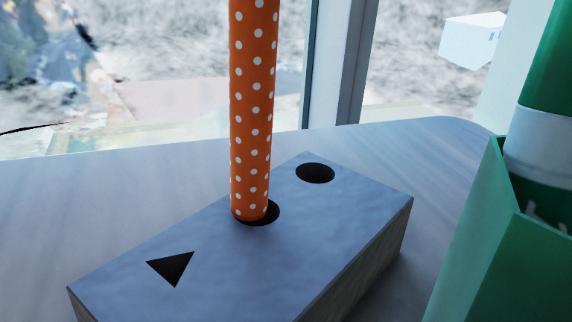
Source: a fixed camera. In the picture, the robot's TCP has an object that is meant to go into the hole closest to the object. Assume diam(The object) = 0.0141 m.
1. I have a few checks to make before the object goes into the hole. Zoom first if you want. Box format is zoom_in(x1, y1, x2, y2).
zoom_in(160, 50, 370, 260)
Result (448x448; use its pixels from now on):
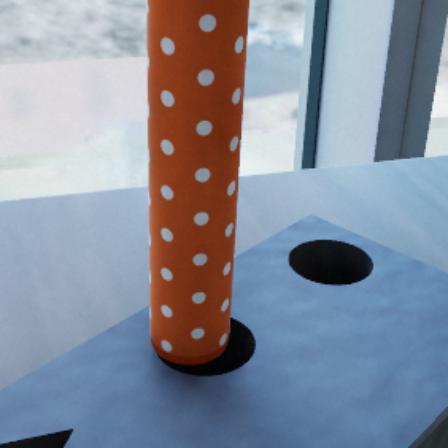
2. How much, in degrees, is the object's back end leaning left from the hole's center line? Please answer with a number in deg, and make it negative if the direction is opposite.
-1
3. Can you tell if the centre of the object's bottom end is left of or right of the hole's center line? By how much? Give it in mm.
left, 2.8 mm
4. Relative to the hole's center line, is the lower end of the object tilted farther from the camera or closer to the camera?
farther
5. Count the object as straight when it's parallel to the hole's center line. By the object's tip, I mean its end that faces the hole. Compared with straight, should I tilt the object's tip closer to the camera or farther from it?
Closer to the camera.
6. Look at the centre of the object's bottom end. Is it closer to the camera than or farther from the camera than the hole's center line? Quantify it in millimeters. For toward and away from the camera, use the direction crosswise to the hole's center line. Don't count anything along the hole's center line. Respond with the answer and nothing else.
closer, 0.5 mm
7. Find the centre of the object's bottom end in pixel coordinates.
(189, 340)
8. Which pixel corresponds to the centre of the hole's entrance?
(205, 343)
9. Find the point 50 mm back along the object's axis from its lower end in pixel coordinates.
(196, 79)
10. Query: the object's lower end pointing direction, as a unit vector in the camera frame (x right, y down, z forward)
[-0.07, 0.83, 0.55]
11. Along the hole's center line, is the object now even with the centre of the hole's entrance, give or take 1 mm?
yes
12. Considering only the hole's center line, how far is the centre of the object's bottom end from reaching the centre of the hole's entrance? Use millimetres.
1.0 mm
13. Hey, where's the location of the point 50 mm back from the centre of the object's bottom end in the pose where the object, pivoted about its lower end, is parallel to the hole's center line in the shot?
(190, 72)
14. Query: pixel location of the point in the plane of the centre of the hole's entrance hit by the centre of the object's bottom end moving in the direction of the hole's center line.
(189, 344)
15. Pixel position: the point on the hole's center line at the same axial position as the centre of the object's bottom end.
(205, 338)
